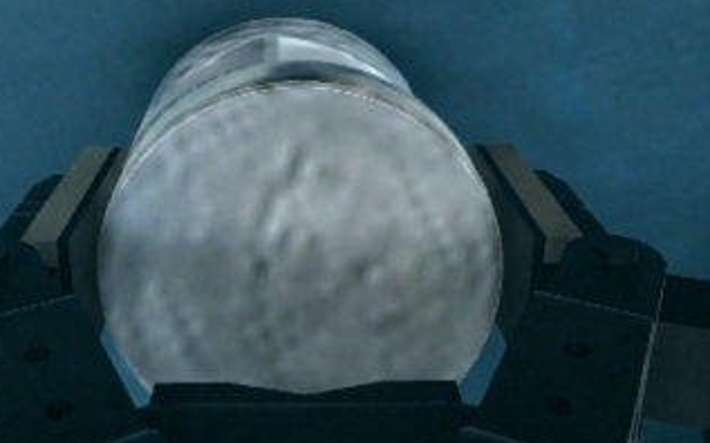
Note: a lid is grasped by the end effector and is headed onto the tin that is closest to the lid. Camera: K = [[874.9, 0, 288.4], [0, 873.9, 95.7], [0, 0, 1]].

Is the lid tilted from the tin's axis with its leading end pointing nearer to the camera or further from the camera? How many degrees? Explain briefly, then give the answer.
Leading end at (299, 246)
10 mm back along its center line: (300, 271)
If it were straight, that would be at (300, 276)
The difference has a component of 4.8 px nearer to the camera
At about 5.92 px/mm, that's 4.8 / 5.92 = 0.8 mm
Its tail end leans asin(0.8 / 10) = 5° that way, so its leading end points further from the camera
Answer: further, 5°
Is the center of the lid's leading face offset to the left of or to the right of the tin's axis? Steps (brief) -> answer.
Leading end at (299, 246), tin at (284, 229)
Gap along the axis ≈ 5.8 mm
Pushed straight on, it lands at (298, 230)
Its miss has a component of 13.7 px to the right
Scale that way ≈ 5.94 px/mm
Offset = 13.7 / 5.94 = 2.3 mm
Answer: right
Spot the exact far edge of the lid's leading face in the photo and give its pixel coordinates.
(302, 416)
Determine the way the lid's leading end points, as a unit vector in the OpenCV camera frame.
[0.00, -0.22, 0.98]
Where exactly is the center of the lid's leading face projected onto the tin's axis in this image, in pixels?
(284, 245)
